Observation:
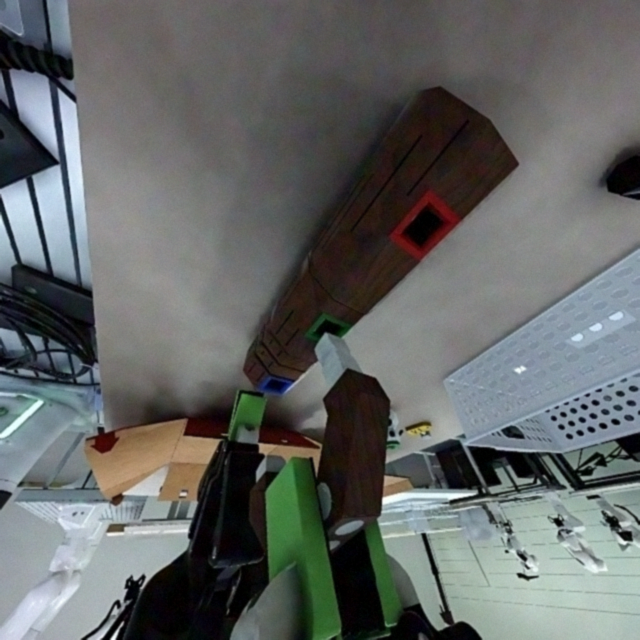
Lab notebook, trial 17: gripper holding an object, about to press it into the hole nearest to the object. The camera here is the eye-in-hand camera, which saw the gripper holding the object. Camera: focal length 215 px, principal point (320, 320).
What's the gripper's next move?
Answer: Swing the object's back end 11 degrees to the left and 12 degrees away from the viewer, pivoting on its leading end. Shift the object 1 mm to the right and 4 mm away from the viewer. Then guide it straight in.
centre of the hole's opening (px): (328, 331)
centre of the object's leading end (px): (327, 340)
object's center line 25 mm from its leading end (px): (342, 372)
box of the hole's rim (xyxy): [311, 319, 344, 341]
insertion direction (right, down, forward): [-0.07, -0.69, 0.72]
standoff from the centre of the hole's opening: 10 mm
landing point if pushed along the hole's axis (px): (325, 327)
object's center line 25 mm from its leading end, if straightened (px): (332, 381)
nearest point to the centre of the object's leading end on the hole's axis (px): (330, 344)
